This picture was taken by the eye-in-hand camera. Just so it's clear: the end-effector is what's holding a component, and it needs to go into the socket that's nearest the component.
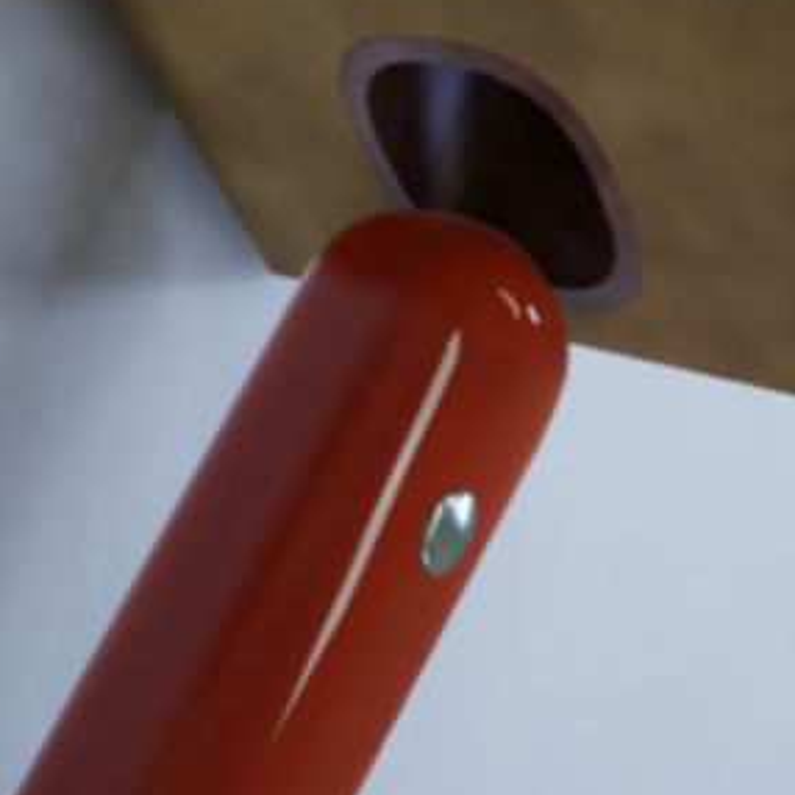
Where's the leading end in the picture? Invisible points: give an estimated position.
(490, 238)

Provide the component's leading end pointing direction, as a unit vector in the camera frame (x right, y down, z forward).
[0.48, -0.82, 0.32]

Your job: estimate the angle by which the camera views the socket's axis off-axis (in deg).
59 deg

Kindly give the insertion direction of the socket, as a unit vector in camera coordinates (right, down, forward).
[0.47, -0.74, 0.48]

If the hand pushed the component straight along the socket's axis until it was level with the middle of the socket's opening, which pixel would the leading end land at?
(503, 216)

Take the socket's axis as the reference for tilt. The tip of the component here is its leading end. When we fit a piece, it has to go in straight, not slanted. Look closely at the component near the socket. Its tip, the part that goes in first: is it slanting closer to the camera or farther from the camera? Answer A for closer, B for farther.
A

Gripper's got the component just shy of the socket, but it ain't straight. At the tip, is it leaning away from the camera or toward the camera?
Toward

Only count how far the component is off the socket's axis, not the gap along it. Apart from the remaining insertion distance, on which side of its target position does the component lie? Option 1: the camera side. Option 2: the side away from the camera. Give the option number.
2
